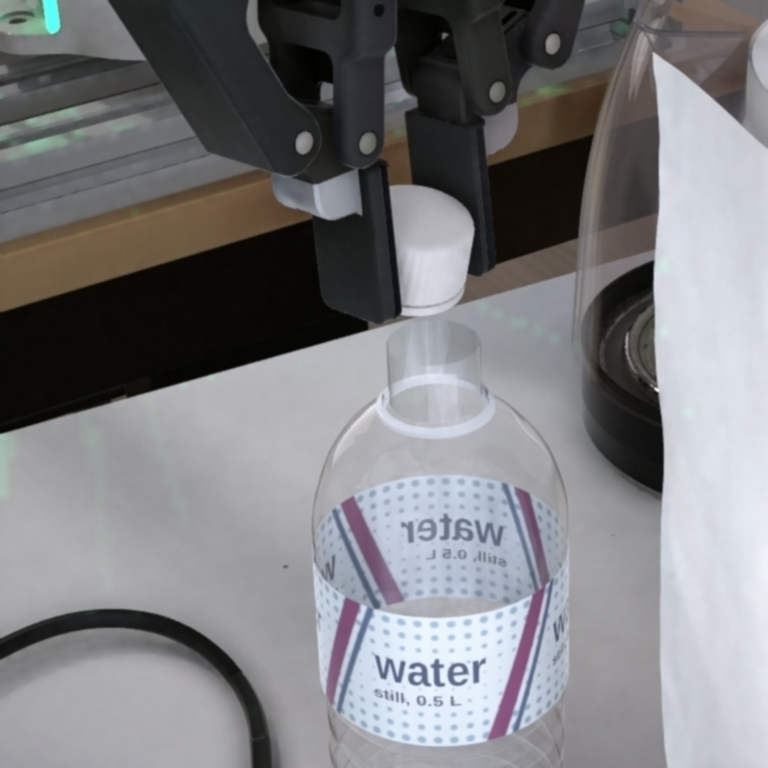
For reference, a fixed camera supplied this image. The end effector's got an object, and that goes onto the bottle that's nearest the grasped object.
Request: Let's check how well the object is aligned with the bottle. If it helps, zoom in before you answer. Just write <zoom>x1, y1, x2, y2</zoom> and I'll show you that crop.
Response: <zoom>290, 140, 560, 410</zoom>
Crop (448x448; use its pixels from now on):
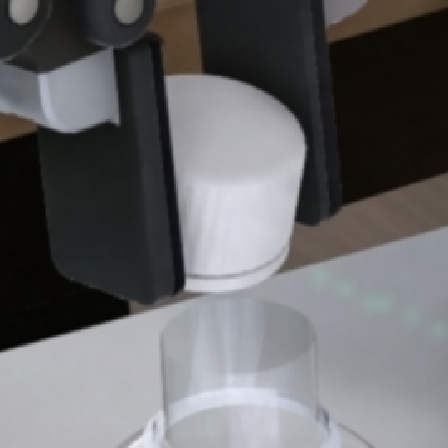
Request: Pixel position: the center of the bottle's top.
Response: (237, 335)
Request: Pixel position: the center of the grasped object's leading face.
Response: (192, 231)
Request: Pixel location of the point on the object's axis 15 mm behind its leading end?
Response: (207, 145)
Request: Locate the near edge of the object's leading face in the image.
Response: (191, 291)
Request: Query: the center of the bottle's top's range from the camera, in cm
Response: 57.0 cm
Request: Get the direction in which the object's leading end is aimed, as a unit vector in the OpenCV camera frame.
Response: [-0.13, 0.76, 0.63]
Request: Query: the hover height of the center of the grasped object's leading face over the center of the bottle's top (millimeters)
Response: 15.1 mm
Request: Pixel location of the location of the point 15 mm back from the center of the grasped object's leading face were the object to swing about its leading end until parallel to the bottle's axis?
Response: (188, 135)
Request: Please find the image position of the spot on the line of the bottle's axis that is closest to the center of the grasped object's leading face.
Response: (234, 241)
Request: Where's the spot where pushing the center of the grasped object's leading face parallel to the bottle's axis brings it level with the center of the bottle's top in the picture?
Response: (195, 325)
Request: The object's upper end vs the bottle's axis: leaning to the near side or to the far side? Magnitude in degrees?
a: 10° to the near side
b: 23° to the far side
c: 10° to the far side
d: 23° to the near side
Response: a
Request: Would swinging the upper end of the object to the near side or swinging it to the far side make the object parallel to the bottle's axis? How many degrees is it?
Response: far side, 10°
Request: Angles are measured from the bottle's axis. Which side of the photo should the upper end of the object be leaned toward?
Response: The left.
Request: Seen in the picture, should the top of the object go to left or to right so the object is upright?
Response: left
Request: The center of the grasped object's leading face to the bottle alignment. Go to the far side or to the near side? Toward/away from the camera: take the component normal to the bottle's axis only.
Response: near side
